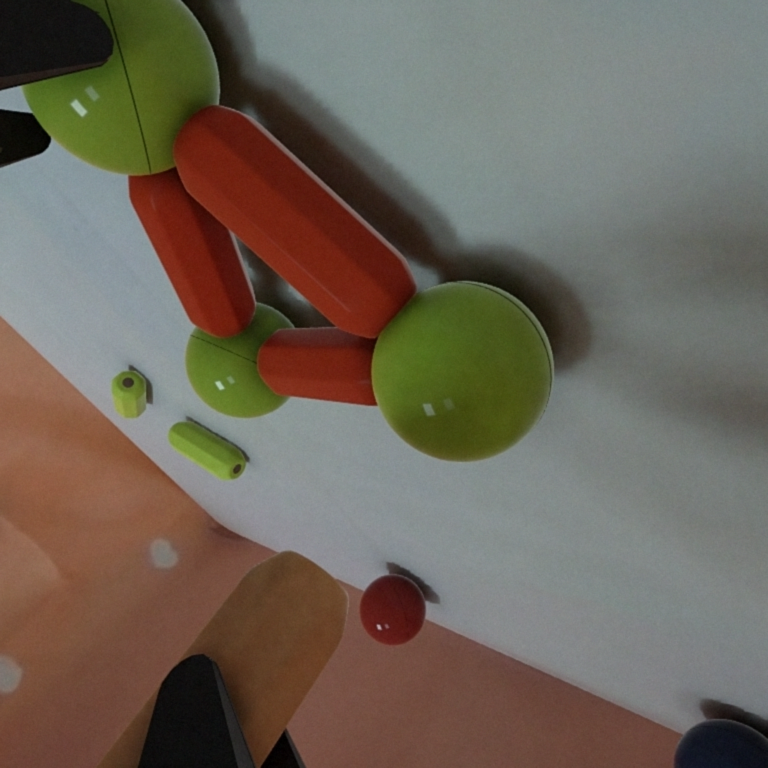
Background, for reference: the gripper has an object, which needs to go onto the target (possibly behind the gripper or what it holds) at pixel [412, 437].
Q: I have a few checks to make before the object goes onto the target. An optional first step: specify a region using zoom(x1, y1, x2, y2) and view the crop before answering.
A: zoom(220, 320, 580, 680)
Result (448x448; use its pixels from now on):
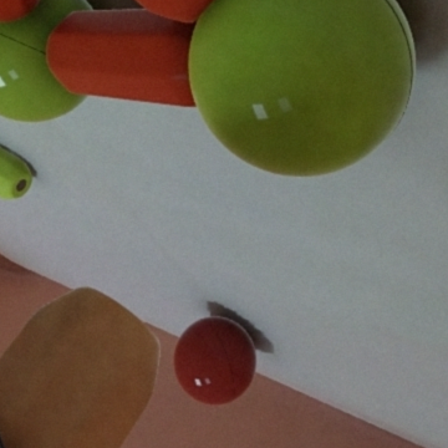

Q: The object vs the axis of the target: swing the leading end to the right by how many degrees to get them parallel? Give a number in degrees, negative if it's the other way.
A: +1

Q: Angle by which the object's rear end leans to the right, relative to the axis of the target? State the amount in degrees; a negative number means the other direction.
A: +1

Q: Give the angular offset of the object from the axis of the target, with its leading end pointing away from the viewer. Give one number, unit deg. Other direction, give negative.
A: +1

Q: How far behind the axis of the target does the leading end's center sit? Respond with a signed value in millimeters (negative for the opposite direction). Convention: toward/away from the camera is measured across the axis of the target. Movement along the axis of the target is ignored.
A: +1.6

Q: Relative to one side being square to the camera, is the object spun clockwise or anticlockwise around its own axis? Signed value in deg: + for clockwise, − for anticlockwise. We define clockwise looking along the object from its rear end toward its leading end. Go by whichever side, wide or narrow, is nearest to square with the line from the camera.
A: -1
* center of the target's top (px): [239, 145]
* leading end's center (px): [229, 162]
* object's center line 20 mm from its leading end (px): [150, 274]
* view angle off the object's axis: 66°
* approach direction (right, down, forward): [0.57, -0.69, 0.45]
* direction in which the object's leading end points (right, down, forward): [0.54, -0.69, 0.48]
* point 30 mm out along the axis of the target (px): [110, 318]
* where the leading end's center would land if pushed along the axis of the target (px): [238, 150]
